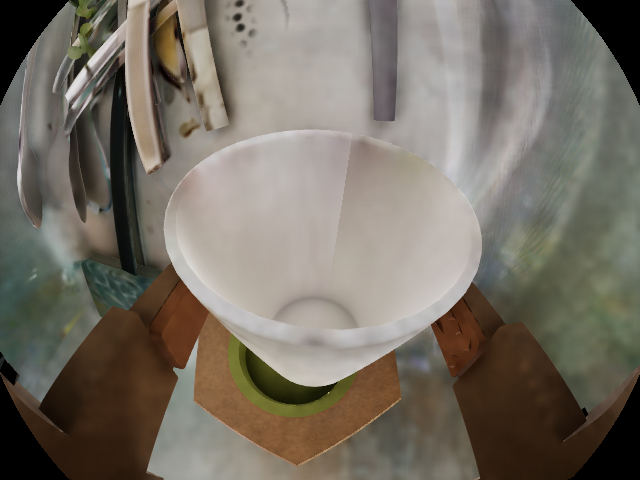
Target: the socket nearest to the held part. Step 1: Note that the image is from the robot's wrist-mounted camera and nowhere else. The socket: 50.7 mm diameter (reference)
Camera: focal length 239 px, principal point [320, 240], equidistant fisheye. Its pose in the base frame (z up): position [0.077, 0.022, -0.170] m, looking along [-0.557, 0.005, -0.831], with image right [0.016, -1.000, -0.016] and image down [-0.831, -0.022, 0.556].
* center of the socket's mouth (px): [292, 351]
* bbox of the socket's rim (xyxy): [238, 301, 347, 405]
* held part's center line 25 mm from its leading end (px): [316, 312]
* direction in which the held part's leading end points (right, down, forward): [-0.05, 0.71, 0.71]

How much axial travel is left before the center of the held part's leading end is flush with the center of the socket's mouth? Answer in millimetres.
Can't tell exactly from nearly end-on: about 0 to 10 mm. A look from the side would settle it.
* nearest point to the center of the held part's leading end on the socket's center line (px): [290, 348]
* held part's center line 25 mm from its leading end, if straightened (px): [312, 320]
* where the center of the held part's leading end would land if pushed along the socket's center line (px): [314, 341]

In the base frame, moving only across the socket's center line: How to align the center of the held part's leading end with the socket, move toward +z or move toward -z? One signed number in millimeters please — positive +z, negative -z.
5

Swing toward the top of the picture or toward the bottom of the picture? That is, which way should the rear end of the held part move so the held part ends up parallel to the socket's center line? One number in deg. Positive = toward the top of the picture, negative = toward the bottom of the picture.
-8

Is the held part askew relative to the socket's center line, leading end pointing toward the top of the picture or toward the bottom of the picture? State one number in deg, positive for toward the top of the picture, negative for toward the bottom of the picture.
-8

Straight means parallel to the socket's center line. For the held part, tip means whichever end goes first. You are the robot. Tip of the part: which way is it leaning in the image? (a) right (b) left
b

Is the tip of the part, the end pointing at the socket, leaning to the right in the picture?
No

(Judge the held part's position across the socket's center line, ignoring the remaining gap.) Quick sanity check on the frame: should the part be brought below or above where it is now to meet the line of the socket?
Below

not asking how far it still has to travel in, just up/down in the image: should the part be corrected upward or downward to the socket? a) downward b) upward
a

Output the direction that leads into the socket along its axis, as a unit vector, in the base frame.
[-0.95, 0.00, -0.32]

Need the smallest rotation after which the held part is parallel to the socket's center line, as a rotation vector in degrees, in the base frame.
[-1, -8, 2]

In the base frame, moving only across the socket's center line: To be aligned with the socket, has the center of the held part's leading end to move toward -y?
no

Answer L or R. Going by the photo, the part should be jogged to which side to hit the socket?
L
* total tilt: 8°
